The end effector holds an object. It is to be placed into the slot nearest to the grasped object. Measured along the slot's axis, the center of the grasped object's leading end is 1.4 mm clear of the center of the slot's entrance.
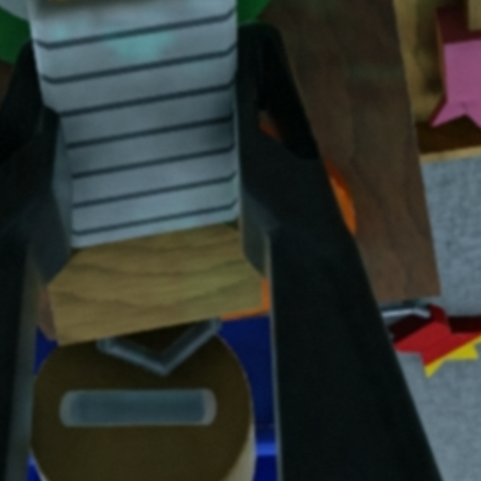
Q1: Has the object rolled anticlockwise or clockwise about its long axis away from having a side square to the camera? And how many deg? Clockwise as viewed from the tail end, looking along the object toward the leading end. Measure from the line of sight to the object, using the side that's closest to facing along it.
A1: Anticlockwise, 6°
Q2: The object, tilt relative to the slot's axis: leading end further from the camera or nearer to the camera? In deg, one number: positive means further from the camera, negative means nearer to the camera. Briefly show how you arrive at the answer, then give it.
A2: If it were straight, the object would be seen about 27° from end-on
It's seen about 36° from end-on
Its tail end leans 36 - 27 = 9° further from the camera, so its leading end points nearer to the camera
So: -9
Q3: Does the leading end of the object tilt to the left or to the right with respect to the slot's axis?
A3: Left
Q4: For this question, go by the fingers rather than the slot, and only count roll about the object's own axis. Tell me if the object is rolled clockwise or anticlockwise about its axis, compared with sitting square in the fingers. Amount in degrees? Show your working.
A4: Across its leading end, its midline runs from [149, 373] to [176, 368]
Square in the fingers, that would run from [149, 371] to [176, 370]
So it's rolled about 11° anticlockwise
So: Anticlockwise, 11°
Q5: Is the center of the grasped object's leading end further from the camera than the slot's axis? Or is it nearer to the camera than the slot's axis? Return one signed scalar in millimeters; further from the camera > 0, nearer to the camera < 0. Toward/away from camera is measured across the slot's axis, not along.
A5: 4.3
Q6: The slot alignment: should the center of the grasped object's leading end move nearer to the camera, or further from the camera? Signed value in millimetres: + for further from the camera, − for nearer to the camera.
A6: -4.3
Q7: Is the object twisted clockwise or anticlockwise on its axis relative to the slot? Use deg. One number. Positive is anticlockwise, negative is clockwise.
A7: 13
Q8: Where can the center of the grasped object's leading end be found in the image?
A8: [163, 371]
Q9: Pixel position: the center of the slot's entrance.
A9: [137, 407]
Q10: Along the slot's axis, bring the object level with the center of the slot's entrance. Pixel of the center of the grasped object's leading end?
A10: [163, 375]
